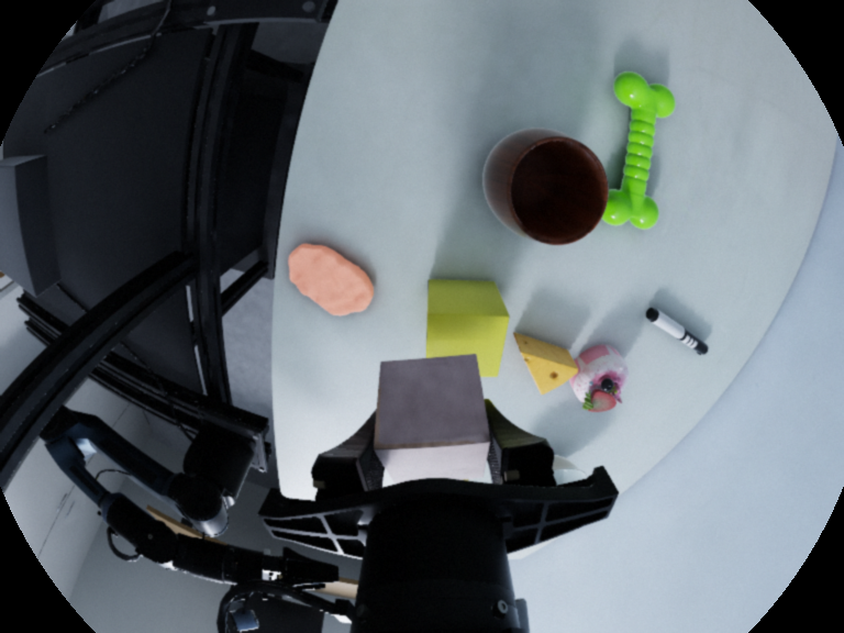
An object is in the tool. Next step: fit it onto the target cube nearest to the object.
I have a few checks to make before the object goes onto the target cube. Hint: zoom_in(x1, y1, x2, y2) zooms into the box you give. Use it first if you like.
zoom_in(250, 230, 530, 510)
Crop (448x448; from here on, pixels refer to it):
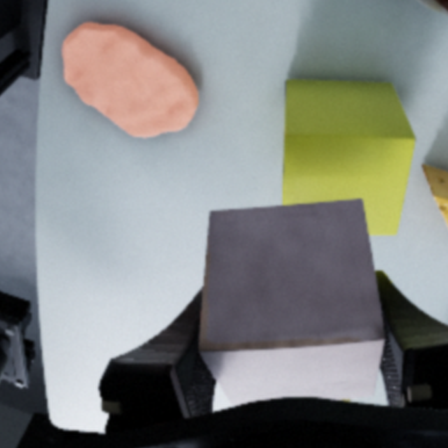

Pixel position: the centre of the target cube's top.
(345, 189)

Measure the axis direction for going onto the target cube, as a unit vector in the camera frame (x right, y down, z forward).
[0.02, -0.51, 0.86]

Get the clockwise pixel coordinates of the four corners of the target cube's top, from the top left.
(284, 134), (417, 137), (397, 236), (281, 235)

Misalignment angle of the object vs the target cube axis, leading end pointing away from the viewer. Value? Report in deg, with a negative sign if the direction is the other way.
-11

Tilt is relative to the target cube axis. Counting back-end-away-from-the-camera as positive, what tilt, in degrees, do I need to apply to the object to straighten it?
-11 degrees

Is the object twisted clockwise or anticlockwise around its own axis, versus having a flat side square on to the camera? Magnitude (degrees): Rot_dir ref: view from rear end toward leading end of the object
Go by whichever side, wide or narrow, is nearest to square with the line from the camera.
3 deg anticlockwise

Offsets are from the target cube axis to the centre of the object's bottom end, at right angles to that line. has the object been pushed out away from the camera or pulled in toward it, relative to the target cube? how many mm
pushed out away from the camera, 4.0 mm

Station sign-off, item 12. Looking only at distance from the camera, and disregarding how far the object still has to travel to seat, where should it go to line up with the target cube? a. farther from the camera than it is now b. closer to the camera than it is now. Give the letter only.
b

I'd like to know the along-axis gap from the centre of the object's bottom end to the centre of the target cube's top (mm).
33.0

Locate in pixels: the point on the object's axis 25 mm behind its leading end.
(293, 298)

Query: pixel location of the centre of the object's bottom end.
(291, 248)

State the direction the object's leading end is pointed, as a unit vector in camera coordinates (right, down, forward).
[-0.02, -0.67, 0.74]

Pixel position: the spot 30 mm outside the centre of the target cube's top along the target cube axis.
(352, 231)

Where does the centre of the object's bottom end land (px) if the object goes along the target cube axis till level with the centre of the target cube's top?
(291, 201)

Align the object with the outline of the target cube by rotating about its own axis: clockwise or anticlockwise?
Clockwise

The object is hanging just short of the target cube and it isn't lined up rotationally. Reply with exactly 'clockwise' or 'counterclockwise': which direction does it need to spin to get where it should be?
clockwise

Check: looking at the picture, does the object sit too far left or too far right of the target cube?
Too far left
